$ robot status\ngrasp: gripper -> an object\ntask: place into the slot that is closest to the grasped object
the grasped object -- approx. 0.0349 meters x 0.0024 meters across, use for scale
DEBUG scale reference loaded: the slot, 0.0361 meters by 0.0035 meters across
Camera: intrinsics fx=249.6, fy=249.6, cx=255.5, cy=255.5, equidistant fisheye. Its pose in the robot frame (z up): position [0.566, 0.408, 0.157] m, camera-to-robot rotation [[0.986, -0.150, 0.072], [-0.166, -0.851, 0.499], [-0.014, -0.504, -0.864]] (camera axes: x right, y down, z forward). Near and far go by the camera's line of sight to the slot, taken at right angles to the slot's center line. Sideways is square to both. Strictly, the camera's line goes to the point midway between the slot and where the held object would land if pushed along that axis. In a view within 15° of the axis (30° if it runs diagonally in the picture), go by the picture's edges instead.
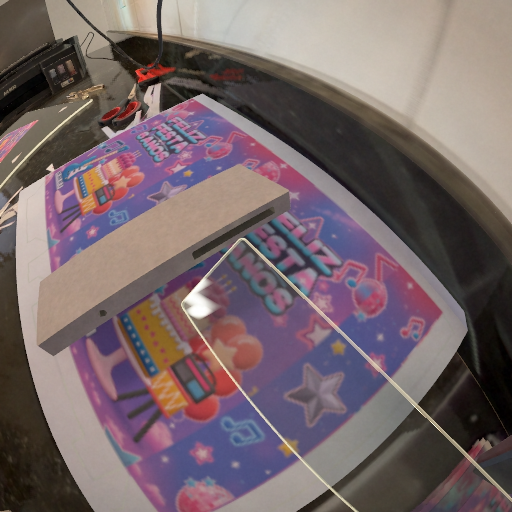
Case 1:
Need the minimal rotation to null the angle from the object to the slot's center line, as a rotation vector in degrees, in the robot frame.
[-6, -4, -2]
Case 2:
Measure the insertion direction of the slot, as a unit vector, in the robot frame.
[-0.43, 0.86, -0.27]
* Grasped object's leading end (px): (210, 271)
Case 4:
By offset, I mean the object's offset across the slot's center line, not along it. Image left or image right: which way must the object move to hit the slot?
Image right
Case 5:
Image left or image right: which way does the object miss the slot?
Image left
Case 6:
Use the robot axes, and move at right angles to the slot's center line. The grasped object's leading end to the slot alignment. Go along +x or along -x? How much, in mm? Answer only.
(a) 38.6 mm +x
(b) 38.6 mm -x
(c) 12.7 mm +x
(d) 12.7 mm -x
c
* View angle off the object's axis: 54.2 degrees
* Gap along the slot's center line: 3.2 mm
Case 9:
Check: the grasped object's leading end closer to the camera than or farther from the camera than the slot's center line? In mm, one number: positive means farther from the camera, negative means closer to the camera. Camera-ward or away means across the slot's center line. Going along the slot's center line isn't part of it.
+3.3
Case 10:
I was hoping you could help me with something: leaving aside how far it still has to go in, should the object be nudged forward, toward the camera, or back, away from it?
forward
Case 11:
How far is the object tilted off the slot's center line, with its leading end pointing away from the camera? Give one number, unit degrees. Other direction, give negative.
-7.8
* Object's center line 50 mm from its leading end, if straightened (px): (300, 381)
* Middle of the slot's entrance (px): (235, 231)
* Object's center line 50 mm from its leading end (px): (305, 381)
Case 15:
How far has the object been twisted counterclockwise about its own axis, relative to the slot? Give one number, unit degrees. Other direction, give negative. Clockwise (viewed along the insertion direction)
+24.3
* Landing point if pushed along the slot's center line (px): (206, 266)
